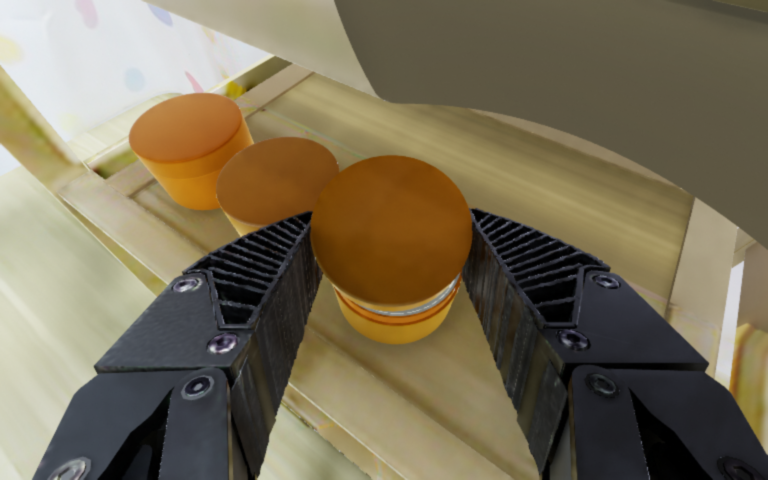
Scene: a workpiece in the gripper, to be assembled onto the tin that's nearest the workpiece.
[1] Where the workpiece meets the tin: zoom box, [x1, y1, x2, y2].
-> [250, 110, 510, 370]
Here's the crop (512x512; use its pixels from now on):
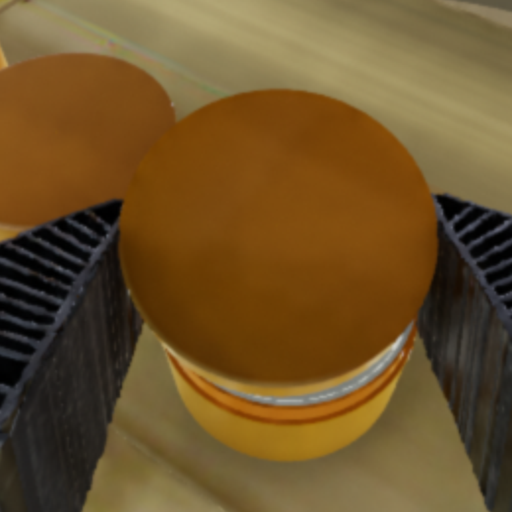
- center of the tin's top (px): [287, 281]
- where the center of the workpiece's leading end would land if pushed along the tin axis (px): [276, 281]
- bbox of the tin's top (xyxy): [156, 182, 419, 406]
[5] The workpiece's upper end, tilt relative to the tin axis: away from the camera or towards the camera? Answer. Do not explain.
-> towards
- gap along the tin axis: 11 mm
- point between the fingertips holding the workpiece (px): [277, 254]
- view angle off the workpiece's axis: 20 degrees
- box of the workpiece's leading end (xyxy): [131, 120, 424, 397]
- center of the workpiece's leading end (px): [277, 248]
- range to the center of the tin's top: 12.7 cm
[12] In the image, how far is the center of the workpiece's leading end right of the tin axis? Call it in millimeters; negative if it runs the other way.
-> -2
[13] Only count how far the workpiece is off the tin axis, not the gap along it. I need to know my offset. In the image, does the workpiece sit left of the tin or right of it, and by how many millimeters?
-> Left of it, 2 mm
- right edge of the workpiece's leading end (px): [425, 252]
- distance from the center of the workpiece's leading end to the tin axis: 2 mm
